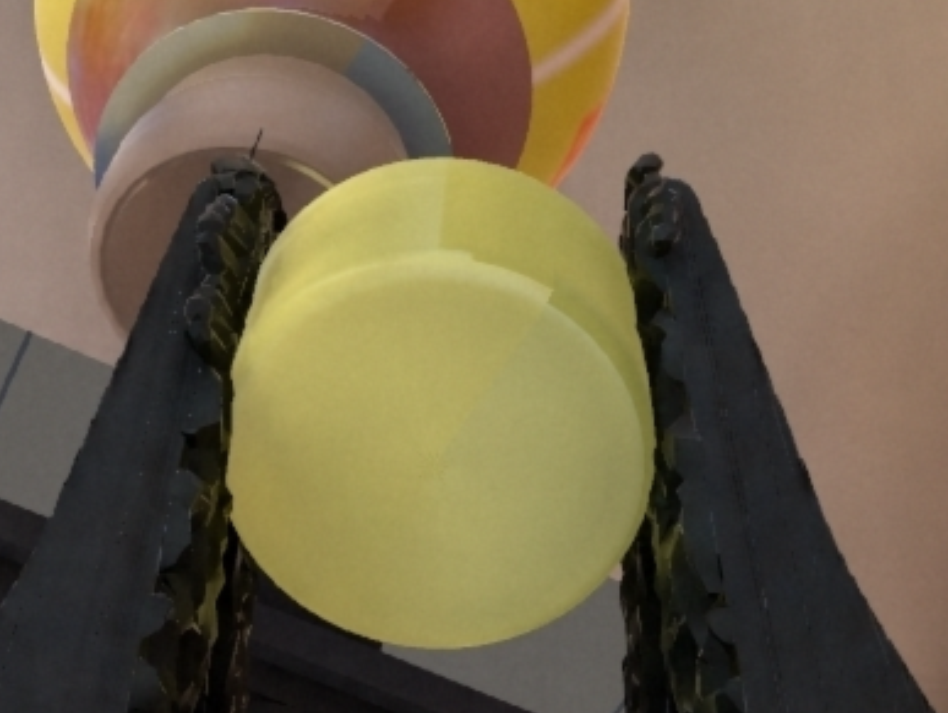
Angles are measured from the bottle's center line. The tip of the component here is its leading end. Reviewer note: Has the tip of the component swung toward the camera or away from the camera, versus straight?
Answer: The tip has swung 6.9° away from the camera.
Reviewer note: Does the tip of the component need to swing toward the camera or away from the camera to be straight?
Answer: The tip needs to swing 6.9° toward the camera.
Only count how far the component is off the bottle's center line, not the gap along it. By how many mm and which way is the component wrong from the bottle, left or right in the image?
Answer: 16.7 mm right
